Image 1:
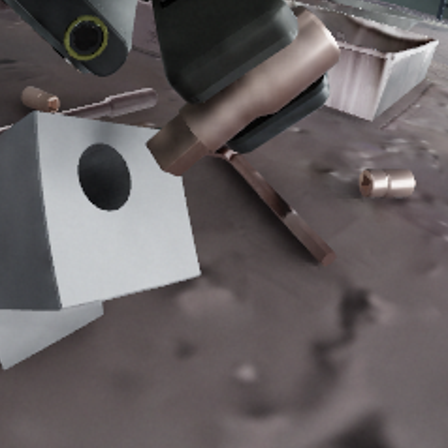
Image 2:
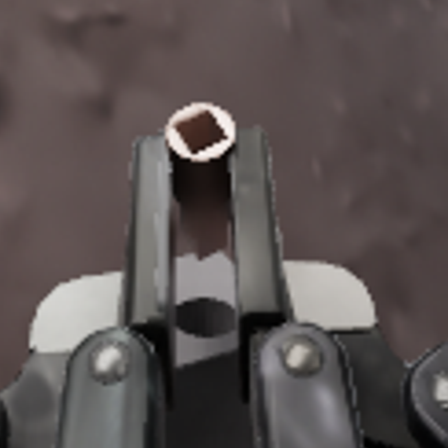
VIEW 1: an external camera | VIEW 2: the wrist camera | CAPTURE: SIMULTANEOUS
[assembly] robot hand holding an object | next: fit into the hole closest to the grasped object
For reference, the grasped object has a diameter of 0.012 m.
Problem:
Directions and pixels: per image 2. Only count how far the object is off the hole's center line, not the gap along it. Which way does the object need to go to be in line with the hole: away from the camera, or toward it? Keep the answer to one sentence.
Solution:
It needs to go toward the camera.
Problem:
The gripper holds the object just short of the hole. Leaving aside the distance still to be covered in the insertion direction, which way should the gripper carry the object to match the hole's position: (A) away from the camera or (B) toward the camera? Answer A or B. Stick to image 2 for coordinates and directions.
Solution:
B
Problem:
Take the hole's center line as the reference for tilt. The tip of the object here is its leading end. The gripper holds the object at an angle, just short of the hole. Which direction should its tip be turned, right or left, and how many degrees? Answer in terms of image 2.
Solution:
Left, 3 degrees
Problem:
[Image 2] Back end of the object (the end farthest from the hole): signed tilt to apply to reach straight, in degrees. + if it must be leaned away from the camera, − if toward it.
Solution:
32°
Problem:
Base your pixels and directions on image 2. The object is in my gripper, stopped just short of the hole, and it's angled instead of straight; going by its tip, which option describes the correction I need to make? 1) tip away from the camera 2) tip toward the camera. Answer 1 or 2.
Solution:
2
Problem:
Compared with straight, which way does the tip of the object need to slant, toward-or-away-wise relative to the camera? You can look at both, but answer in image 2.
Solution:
Toward the camera
